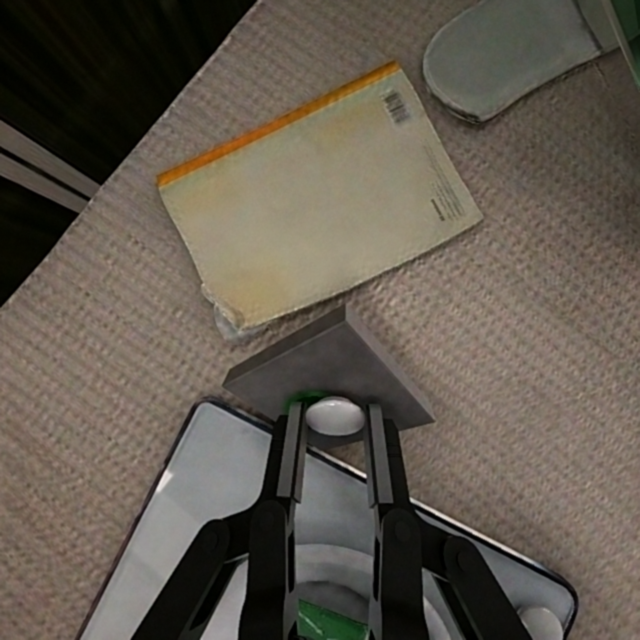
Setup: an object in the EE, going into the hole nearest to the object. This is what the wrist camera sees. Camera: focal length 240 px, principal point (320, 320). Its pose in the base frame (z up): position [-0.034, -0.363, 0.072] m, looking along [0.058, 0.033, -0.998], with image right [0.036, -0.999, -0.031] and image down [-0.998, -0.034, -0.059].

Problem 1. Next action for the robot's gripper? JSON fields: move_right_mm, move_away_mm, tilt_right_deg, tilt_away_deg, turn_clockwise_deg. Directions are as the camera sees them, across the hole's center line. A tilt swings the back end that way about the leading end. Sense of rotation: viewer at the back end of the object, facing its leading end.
{"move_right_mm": -8.5, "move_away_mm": 11.5, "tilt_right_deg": -2, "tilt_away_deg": 0, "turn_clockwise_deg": 0}
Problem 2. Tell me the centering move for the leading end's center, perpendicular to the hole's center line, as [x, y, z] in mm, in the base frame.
[-8.2, 8.7, -7.9]
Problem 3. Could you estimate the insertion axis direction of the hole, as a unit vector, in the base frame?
[0.67, -0.05, -0.74]
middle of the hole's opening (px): (318, 412)
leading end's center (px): (335, 407)
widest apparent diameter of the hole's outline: 56 px
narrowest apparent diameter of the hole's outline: 30 px
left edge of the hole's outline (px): (291, 410)
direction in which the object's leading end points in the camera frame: [0.06, -0.63, 0.78]
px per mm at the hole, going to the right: 1.8
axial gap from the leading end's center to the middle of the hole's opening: 2.9 mm
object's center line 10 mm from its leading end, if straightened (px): (334, 426)
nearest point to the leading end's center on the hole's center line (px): (318, 417)
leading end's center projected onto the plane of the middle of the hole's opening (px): (335, 402)
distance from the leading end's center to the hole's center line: 14.3 mm
